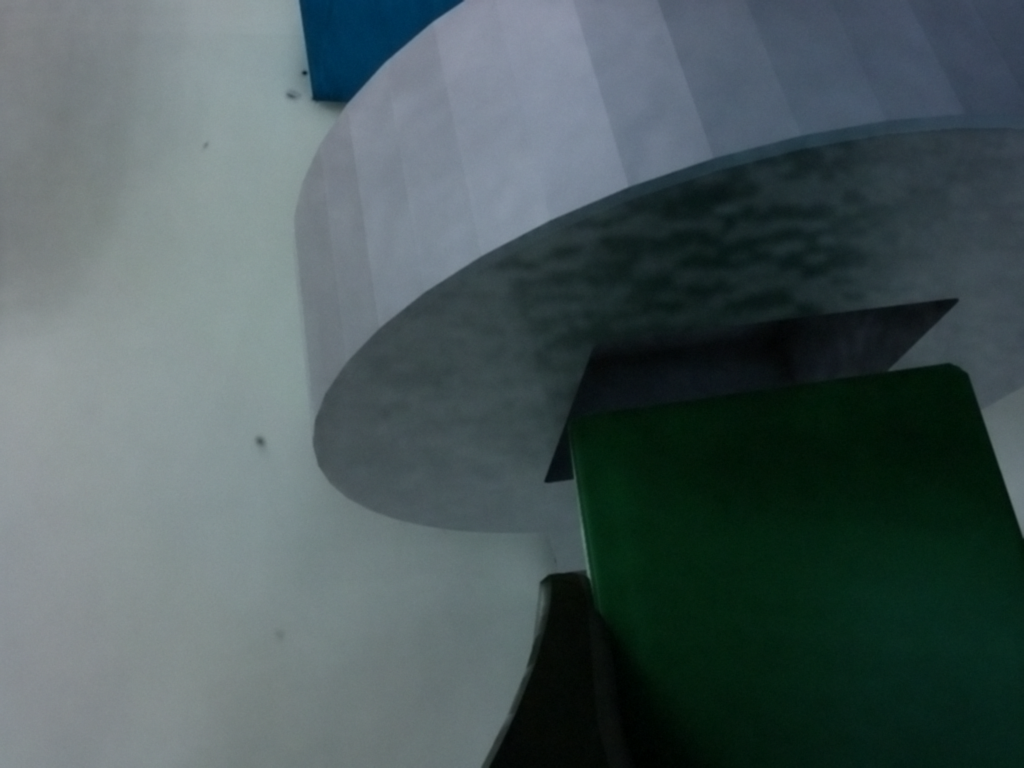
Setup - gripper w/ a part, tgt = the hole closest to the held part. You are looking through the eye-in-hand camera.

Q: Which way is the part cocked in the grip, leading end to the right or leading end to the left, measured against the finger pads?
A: left
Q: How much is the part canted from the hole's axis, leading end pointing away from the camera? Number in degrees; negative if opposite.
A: -1.2
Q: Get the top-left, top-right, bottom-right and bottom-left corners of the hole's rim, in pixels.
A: (594, 342), (963, 297), (812, 443), (543, 483)
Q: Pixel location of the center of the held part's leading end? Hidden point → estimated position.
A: (737, 447)
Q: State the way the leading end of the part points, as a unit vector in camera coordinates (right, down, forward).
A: [-0.11, -0.92, 0.38]
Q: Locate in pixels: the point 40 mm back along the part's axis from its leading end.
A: (800, 733)
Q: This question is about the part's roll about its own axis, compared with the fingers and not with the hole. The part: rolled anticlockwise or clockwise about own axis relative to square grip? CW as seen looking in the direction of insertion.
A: anticlockwise
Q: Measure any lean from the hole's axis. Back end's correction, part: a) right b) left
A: a
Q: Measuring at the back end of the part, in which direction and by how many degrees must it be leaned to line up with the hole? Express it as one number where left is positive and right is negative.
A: -4.8°
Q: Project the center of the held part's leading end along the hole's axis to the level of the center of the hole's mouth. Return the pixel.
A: (720, 392)
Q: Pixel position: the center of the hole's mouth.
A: (724, 403)
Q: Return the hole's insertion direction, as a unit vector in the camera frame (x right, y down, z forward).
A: [-0.19, -0.89, 0.42]
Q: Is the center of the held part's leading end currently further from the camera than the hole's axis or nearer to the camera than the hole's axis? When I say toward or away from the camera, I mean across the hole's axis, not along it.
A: nearer
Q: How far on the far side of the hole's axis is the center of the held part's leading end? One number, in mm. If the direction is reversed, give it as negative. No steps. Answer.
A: -4.9
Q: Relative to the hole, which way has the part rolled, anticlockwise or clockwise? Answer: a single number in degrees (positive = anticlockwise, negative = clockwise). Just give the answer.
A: 11.4
